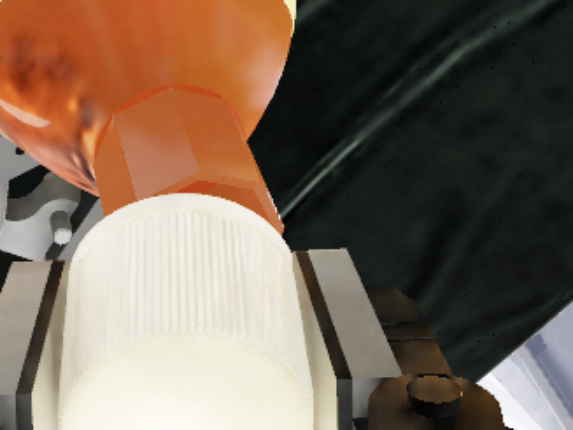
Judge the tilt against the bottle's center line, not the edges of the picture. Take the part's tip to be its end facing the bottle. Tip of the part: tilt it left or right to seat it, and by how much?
Left by 10.4°
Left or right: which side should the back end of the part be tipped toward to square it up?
Right
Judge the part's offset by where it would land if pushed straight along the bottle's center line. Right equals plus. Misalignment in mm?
-4.0 mm
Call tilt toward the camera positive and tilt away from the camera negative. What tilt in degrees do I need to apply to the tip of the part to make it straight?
+5.3°
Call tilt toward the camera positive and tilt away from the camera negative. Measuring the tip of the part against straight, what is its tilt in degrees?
-5.3°
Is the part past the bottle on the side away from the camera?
No
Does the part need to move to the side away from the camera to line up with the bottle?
Yes
